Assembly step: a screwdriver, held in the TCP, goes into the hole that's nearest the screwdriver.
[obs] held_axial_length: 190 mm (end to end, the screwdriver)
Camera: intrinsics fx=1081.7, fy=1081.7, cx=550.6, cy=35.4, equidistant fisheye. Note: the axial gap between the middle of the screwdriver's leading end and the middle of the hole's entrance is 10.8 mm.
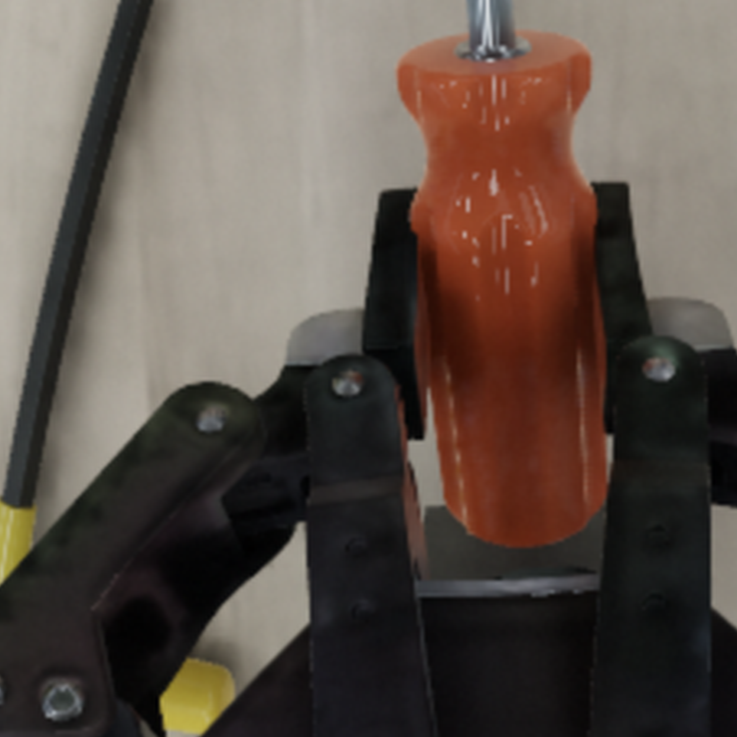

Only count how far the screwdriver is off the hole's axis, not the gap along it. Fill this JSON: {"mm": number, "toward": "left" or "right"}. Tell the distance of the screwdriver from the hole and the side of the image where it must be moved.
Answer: {"mm": 1.4, "toward": "right"}

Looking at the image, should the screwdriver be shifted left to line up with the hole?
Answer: No

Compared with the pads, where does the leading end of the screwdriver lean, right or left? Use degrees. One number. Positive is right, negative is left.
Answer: 0

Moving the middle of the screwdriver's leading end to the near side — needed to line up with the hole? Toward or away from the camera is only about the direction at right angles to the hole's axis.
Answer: Yes
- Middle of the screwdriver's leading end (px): (527, 506)
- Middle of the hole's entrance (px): (547, 622)
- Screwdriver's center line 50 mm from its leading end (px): (507, 264)
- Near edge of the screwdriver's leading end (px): (531, 553)
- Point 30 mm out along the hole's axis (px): (533, 491)
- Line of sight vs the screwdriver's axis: 51°
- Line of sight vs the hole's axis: 45°
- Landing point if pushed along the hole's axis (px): (531, 549)
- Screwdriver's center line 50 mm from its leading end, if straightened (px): (502, 265)
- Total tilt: 1°
